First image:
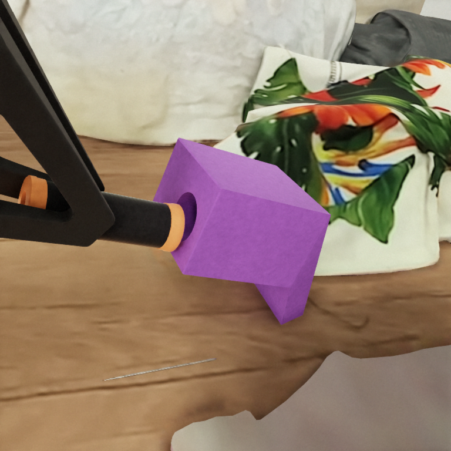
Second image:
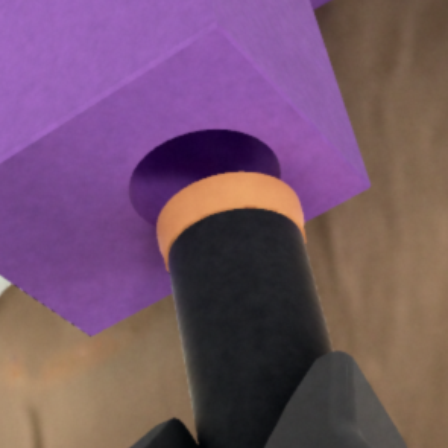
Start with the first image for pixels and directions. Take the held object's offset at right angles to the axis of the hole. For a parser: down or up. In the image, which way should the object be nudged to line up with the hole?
up

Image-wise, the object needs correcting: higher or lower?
Higher

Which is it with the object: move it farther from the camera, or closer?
Move it closer to the camera, 3.1 mm.

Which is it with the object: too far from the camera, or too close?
Too far from the camera, 3.1 mm.

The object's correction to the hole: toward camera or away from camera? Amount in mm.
Toward camera, 3.1 mm.
